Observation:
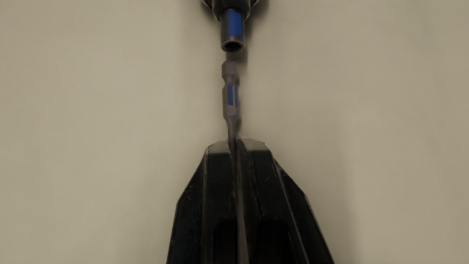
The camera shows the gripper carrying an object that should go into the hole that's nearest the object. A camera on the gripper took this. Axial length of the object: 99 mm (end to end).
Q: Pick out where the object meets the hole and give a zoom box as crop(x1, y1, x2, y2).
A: crop(170, 30, 290, 150)
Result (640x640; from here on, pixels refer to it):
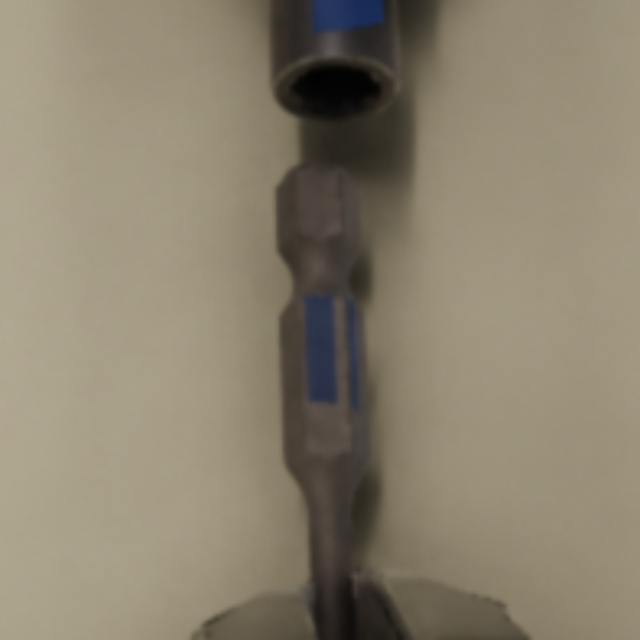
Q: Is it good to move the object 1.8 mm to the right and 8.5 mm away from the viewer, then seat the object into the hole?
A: Not yet. That move goes the wrong way. Swing the object's rear end 2° away from the viewer, pivoting on its leading end. Move the object 1.8 mm to the right and 8.5 mm toward the viewer. Then guide it straight in.
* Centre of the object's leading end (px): [316, 177]
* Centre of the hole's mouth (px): [335, 91]
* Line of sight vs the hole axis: 60°
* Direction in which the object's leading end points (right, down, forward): [-0.04, -0.97, 0.25]
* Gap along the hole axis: 3.0 mm
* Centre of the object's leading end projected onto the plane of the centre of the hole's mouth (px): [315, 144]
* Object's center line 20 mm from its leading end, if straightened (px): [323, 403]
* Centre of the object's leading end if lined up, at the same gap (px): [337, 126]
